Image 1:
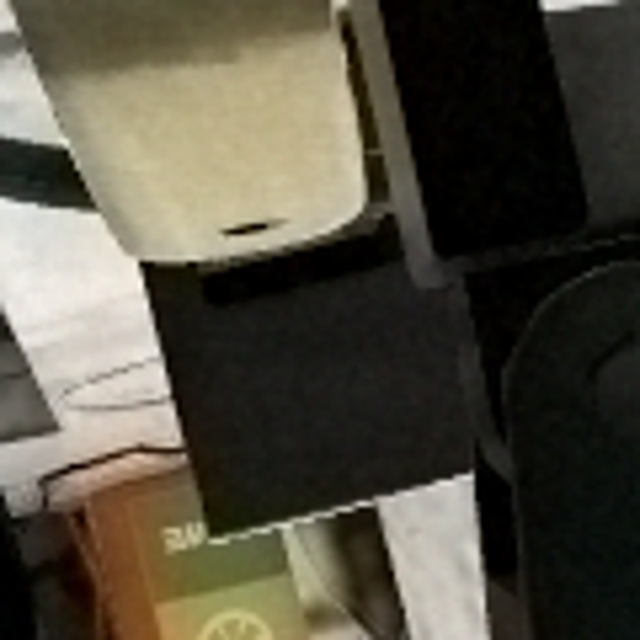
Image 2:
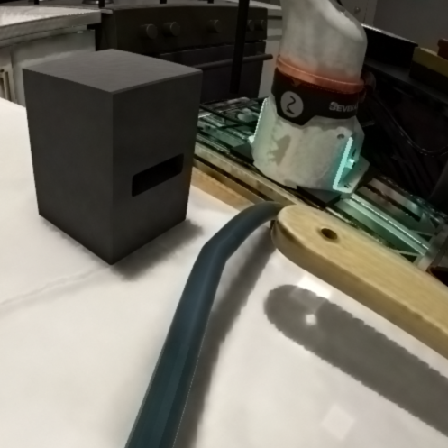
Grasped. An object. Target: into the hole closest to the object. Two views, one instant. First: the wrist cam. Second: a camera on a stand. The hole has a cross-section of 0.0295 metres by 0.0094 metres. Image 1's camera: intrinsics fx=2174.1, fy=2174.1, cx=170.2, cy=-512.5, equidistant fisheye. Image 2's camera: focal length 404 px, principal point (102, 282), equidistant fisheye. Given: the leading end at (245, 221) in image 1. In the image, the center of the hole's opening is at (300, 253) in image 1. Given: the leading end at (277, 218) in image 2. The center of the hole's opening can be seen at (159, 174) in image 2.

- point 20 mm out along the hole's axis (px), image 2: (201, 195)
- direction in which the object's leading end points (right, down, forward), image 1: [0.09, 0.49, 0.87]
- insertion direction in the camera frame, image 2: [-0.67, -0.51, 0.53]

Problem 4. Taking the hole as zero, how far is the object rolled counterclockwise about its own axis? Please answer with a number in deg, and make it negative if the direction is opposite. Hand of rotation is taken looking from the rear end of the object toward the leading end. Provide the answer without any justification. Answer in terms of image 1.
-3

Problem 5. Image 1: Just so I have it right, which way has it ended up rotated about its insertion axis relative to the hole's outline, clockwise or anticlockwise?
Clockwise
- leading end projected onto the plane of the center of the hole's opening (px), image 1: (237, 272)

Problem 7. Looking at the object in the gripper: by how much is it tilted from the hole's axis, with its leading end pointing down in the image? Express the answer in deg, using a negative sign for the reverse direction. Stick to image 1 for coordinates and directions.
+1

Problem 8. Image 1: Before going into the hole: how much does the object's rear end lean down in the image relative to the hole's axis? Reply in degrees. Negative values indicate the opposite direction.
-1
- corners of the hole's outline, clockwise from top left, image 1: (192, 247), (390, 197), (407, 258), (208, 309)
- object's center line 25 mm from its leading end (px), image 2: (341, 253)

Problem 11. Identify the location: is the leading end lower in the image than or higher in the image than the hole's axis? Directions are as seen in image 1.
lower

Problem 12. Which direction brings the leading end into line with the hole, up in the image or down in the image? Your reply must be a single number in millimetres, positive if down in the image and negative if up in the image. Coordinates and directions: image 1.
-2.6

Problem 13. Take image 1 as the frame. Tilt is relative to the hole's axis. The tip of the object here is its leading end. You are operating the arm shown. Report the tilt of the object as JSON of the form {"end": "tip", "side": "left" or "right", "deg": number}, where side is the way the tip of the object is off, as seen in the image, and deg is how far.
{"end": "tip", "side": "right", "deg": 4}

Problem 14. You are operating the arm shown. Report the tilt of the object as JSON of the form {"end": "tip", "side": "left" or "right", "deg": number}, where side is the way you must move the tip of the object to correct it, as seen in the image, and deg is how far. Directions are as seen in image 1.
{"end": "tip", "side": "left", "deg": 4}
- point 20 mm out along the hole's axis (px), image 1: (307, 232)
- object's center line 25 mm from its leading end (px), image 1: (233, 183)
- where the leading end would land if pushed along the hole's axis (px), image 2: (174, 165)

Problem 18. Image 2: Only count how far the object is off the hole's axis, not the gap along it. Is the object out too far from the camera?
Yes

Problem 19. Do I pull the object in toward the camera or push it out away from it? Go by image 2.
Pull it in toward the camera, 7.5 mm.

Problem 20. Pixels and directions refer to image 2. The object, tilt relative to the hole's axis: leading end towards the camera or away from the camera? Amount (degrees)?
4° towards

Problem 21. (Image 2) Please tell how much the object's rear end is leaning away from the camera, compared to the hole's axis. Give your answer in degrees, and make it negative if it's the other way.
+4
